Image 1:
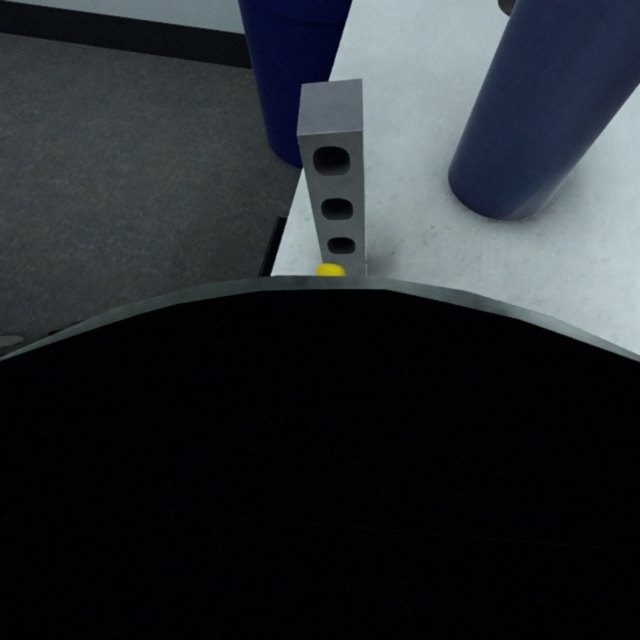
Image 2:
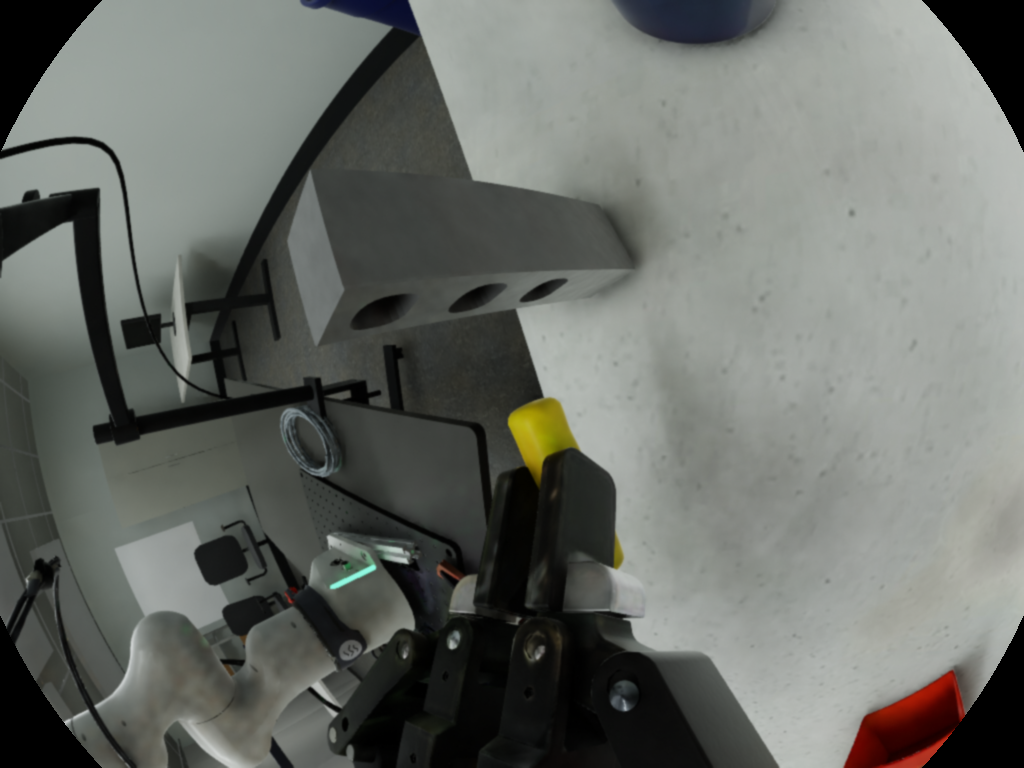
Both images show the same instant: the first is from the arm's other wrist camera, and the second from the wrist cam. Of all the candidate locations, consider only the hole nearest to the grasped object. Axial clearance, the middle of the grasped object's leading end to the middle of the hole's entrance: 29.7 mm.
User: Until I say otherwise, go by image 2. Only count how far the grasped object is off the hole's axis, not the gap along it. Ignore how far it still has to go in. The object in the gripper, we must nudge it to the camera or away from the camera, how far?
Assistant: To the camera, 3.5 mm.
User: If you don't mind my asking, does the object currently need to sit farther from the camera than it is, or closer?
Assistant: closer
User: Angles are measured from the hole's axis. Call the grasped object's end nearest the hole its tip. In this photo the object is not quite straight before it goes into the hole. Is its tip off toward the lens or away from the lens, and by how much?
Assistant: Toward the lens, 4.8°
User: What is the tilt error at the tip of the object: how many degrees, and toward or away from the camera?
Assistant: 4.8° toward the camera
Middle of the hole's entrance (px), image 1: [337, 210]
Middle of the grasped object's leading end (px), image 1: [331, 268]
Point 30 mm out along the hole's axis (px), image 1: [335, 264]
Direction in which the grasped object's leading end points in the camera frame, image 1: [0.10, -0.92, 0.38]
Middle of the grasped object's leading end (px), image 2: [529, 403]
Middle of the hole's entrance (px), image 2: [478, 298]
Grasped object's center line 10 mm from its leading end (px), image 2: [545, 439]
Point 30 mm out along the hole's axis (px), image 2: [526, 405]
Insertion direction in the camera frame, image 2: [-0.41, -0.91, 0.08]
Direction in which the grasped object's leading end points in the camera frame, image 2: [-0.41, -0.91, 0.00]
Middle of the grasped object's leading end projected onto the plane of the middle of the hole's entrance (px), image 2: [482, 300]
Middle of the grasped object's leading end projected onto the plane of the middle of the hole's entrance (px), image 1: [333, 214]
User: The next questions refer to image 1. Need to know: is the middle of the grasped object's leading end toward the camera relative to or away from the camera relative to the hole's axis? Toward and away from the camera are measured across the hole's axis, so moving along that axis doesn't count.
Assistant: Away
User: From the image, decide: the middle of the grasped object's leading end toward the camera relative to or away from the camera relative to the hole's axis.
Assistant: Away
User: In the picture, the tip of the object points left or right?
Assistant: right
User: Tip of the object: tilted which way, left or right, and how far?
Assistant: 3.2° to the right
